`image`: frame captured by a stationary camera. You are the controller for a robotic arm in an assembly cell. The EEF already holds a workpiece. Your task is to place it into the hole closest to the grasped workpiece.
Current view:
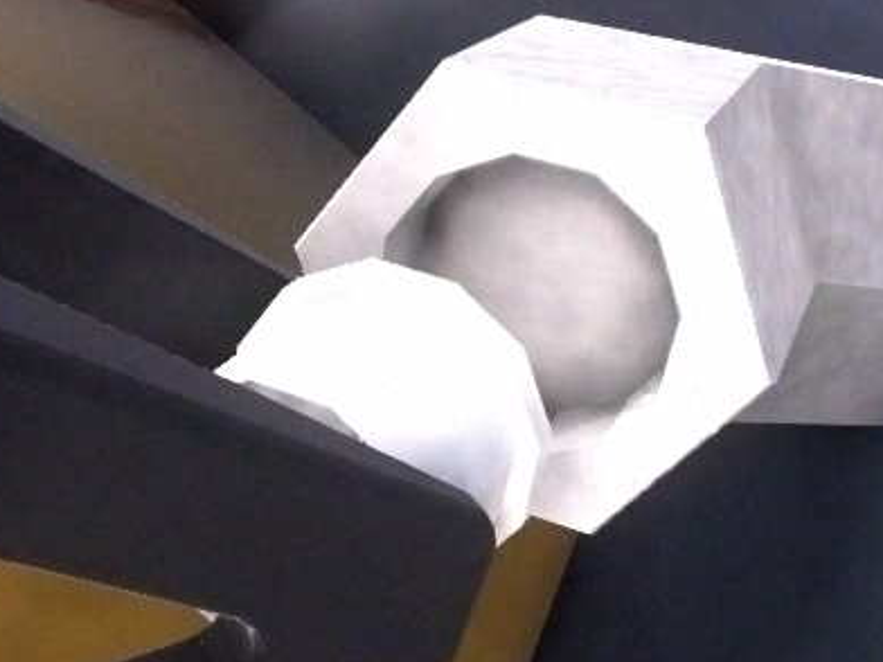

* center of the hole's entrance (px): (519, 312)
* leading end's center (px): (391, 419)
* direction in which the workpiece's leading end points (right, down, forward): [0.47, -0.46, 0.75]
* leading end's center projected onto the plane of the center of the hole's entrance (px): (466, 343)

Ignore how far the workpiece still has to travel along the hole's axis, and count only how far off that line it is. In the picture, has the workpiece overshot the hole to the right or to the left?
It has overshot to the left.

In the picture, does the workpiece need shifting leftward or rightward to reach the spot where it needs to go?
It needs shifting rightward.

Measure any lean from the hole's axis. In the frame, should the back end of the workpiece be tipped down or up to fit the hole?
up

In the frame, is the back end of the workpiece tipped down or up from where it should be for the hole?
down

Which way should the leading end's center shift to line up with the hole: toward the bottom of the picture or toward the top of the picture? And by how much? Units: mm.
up, 3.2 mm

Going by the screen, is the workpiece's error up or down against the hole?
The error is down on the screen.
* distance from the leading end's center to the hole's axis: 5.3 mm
